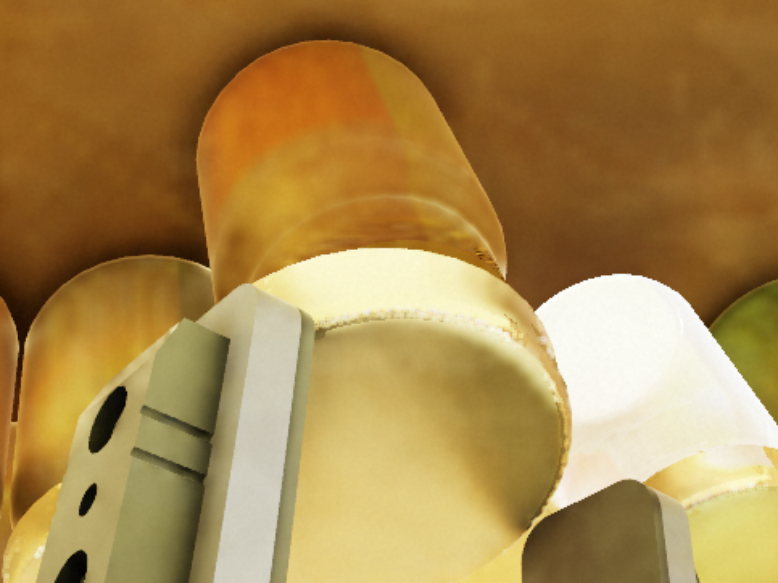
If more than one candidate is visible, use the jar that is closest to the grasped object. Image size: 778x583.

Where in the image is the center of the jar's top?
x=390, y=358

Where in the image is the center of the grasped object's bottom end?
x=362, y=416

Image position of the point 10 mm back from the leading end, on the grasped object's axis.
x=376, y=471

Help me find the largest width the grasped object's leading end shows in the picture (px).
411 px

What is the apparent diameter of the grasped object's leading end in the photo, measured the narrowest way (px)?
306 px

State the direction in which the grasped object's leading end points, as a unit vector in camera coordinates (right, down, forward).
[-0.24, -0.54, 0.81]

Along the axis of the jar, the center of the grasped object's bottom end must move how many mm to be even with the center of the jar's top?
30.4 mm

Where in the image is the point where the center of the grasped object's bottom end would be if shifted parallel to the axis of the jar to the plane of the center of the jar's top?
x=325, y=284

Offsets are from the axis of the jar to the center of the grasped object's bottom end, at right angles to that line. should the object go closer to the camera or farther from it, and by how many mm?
farther from the camera, 17.0 mm

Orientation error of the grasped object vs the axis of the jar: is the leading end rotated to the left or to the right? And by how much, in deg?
right, 1°
